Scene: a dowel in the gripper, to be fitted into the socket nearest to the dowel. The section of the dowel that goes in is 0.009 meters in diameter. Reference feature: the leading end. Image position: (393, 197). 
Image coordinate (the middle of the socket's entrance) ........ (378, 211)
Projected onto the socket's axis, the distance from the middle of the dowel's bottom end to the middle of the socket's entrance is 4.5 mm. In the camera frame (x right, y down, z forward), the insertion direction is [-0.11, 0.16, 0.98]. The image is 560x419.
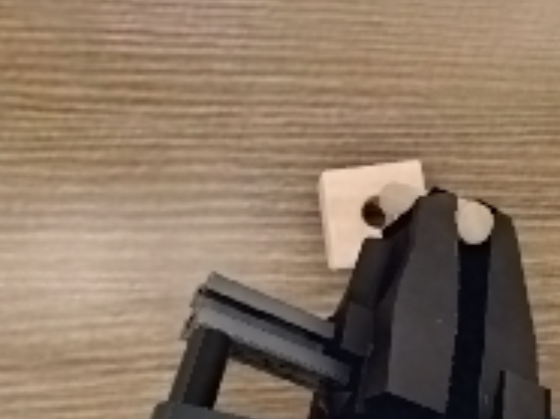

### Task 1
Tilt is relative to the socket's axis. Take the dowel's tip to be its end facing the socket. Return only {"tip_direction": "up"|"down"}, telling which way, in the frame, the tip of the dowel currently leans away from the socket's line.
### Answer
{"tip_direction": "up"}

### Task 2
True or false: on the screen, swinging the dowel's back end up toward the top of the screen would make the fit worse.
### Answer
False

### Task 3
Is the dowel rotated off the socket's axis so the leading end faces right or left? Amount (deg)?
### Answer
left, 10°

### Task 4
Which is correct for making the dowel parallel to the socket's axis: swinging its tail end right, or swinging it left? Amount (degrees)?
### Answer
left, 10°

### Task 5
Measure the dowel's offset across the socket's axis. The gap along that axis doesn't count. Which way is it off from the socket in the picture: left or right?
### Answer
Right

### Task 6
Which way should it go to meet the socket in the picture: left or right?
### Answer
Left

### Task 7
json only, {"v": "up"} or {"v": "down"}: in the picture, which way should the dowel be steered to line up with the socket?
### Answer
{"v": "down"}

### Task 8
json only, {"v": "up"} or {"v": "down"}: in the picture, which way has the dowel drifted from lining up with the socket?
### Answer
{"v": "up"}
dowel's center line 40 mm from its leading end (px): (455, 215)
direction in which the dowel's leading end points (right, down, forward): [-0.28, -0.10, 0.96]
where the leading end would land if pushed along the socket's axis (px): (390, 199)
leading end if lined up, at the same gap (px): (381, 209)
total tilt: 18°
